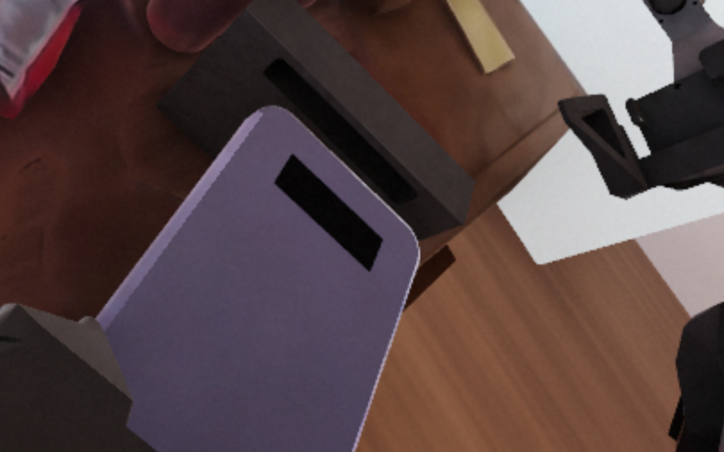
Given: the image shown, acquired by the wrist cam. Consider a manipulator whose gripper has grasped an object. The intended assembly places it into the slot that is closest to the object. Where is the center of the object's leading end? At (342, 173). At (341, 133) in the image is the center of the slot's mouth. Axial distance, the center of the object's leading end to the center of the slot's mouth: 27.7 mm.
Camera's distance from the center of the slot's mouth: 23.0 cm
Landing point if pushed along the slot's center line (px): (366, 127)
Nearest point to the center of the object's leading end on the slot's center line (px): (316, 177)
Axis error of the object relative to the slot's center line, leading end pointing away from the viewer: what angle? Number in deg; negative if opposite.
-5
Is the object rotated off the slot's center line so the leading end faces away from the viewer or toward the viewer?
Toward
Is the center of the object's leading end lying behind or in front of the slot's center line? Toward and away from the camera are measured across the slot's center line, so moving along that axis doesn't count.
In front
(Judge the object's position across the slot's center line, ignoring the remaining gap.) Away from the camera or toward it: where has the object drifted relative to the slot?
Toward it
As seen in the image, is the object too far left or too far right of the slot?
Too far right
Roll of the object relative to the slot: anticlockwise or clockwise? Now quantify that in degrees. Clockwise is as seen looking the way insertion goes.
Clockwise, 1°
